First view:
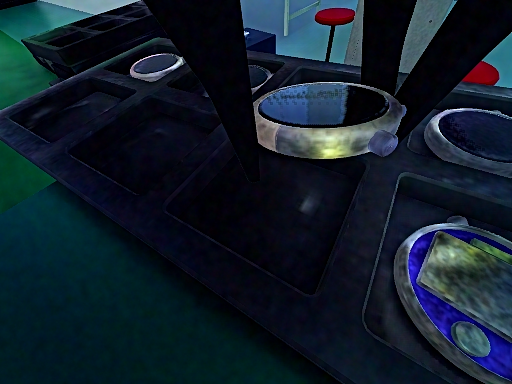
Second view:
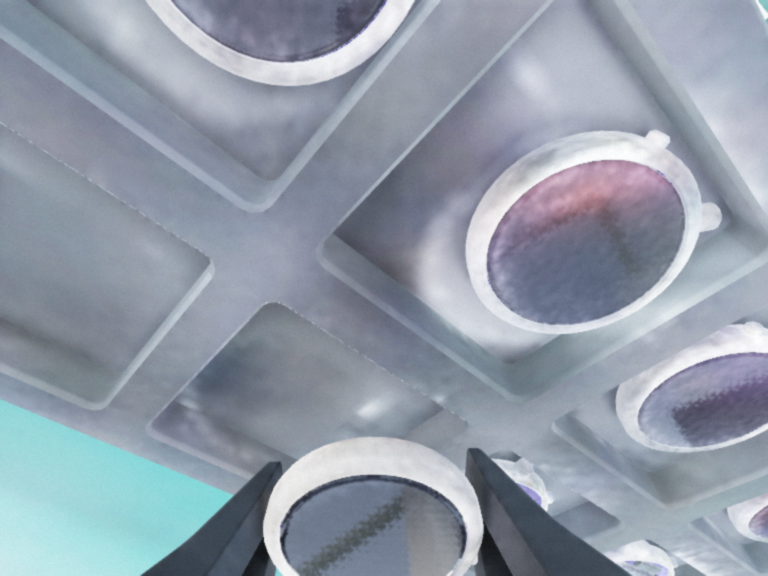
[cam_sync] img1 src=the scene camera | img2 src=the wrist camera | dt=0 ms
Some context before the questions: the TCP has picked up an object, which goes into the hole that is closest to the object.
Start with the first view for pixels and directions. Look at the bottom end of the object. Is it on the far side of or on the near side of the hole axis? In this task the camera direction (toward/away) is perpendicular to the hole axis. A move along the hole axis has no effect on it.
far side

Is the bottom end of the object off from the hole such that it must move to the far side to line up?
no

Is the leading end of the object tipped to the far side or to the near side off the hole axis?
near side
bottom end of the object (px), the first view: [316, 126]
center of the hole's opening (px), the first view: [268, 183]
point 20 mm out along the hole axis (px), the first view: [266, 146]
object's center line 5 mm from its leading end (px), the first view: [318, 111]
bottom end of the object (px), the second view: [373, 510]
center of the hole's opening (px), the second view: [309, 431]
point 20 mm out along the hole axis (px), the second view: [296, 506]
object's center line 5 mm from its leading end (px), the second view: [373, 531]
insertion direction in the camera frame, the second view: [0.01, -0.59, 0.81]
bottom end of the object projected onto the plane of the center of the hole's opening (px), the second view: [376, 425]
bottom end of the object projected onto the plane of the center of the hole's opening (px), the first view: [308, 170]

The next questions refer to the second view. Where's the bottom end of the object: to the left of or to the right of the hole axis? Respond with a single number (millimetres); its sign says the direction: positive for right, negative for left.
17.4

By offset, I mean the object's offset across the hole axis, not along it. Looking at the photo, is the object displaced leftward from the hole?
No
